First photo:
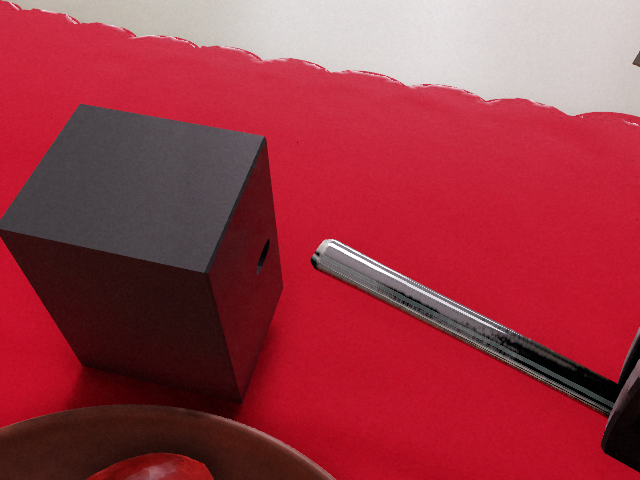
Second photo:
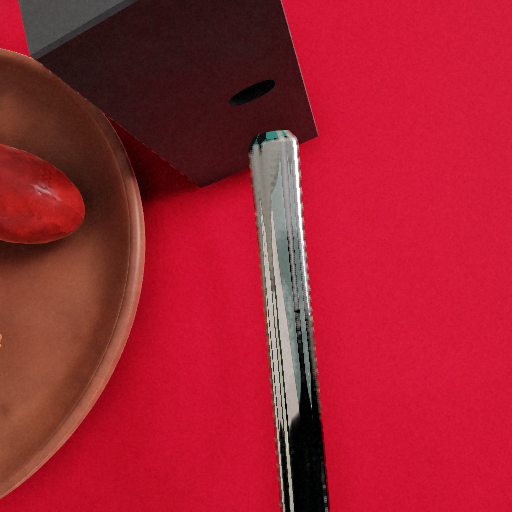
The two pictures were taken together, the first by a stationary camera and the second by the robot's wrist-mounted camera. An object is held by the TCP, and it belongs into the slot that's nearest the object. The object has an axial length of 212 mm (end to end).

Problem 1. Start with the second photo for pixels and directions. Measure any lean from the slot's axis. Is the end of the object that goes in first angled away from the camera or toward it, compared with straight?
toward
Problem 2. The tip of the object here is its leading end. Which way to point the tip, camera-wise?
Away from the camera.
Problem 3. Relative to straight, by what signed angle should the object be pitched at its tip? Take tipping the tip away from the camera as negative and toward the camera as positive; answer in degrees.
-6°
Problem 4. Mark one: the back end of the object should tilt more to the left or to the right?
right
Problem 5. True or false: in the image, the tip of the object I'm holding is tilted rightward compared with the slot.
True
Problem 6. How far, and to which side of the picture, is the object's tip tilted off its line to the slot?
15° to the right
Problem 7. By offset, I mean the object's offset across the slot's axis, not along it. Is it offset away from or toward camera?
Toward
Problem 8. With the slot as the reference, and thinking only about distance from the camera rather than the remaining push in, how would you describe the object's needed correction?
Further from the camera
